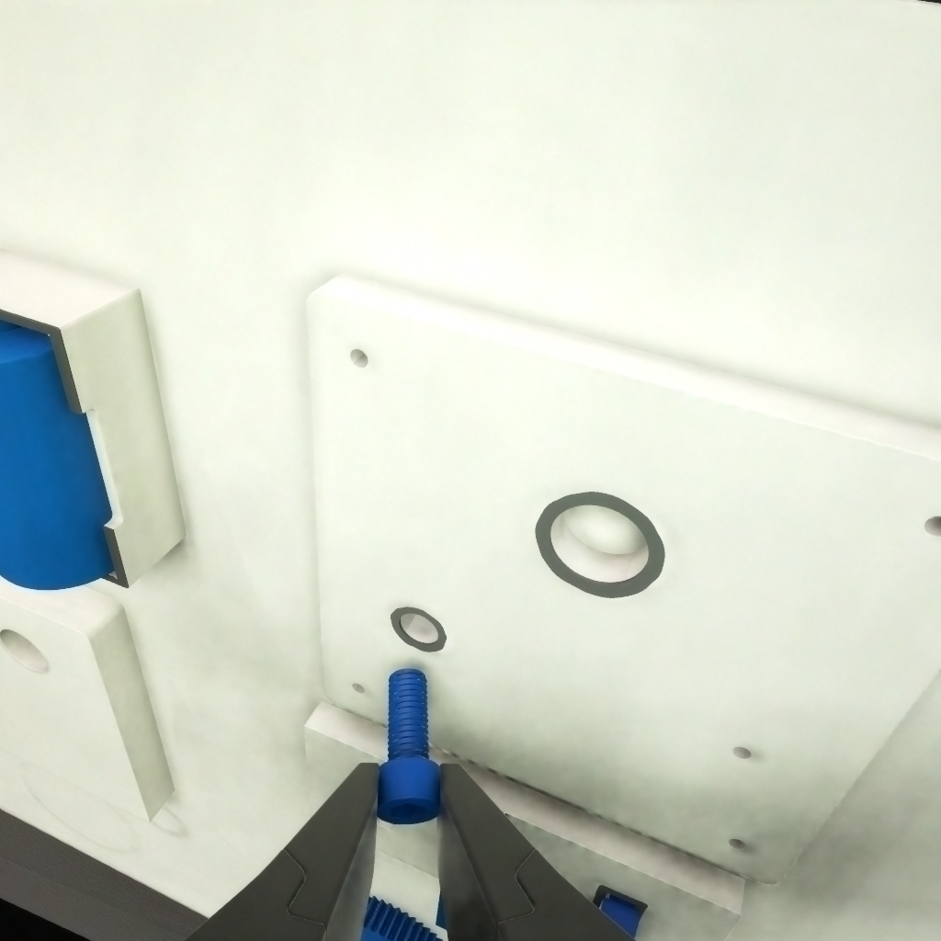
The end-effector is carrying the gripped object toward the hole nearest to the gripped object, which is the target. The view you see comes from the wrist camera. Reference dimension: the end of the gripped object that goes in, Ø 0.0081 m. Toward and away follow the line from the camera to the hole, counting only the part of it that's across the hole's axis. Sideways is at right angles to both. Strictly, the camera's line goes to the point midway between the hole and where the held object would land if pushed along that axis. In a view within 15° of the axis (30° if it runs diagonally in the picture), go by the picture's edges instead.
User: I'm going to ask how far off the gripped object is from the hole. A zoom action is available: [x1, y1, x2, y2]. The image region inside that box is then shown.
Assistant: [270, 580, 530, 840]
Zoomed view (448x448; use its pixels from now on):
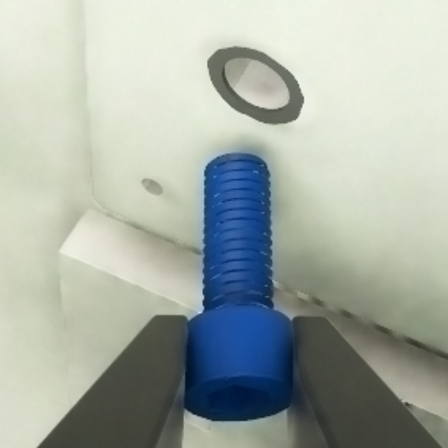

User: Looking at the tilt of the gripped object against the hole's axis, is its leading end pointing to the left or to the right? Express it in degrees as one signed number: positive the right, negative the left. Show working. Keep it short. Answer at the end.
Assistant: Leading end at (237, 170)
20 mm back along its center line: (238, 328)
If it were straight, that would be at (160, 303)
The difference has a component of 80.8 px to the right
At about 8.89 px/mm, that's 80.8 / 8.89 = 9.1 mm
Its rear end leans asin(9.1 / 20) = 27° that way, so its leading end points to the left
Answer: -27

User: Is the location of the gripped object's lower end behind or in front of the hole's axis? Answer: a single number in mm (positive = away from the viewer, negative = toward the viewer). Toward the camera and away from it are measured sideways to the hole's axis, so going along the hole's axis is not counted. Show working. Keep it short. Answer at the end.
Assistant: Leading end at (237, 170), hole at (255, 85)
Gap along the axis ≈ 5.4 mm
Pushed straight in, it lands at (255, 138)
Its miss has a component of 45.2 px away from the viewer
Scale that way ≈ 4.82 px/mm
Offset = 45.2 / 4.82 = 9.4 mm
Answer: 9.4

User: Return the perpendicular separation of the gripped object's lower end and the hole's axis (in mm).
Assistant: 10.0
